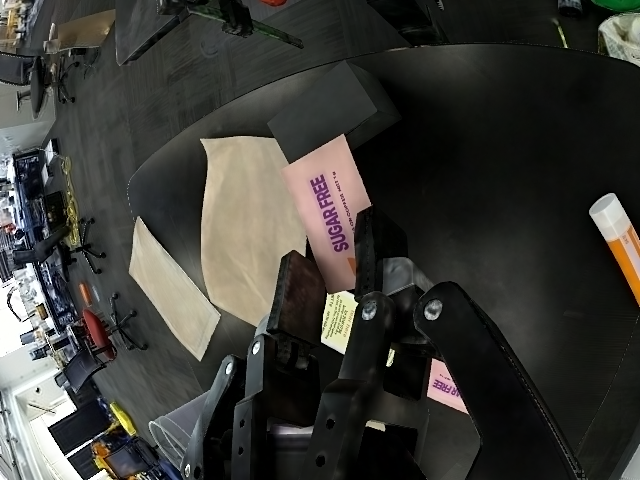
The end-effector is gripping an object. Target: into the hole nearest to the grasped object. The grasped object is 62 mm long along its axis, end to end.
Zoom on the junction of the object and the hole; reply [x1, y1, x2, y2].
[170, 90, 400, 320]
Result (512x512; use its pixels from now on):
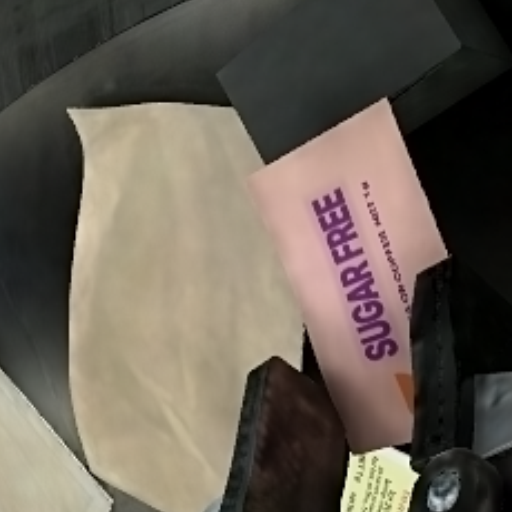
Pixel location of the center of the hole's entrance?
[368, 117]
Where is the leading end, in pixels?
[312, 138]
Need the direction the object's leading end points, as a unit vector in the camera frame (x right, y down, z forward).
[-0.35, -0.94, 0.02]
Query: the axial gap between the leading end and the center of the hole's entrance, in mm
4.5 mm
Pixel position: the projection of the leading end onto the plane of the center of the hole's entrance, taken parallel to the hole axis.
[301, 118]
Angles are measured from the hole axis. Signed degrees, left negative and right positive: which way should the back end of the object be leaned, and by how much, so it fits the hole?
+7.4°
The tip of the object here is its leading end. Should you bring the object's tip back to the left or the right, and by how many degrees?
The left, 7.4°
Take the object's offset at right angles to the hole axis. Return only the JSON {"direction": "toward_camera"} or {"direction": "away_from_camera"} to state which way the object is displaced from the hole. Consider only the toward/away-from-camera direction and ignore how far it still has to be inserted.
{"direction": "toward_camera"}
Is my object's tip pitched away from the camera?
Yes.
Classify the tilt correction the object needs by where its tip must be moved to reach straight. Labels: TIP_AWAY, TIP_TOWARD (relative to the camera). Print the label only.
TIP_TOWARD
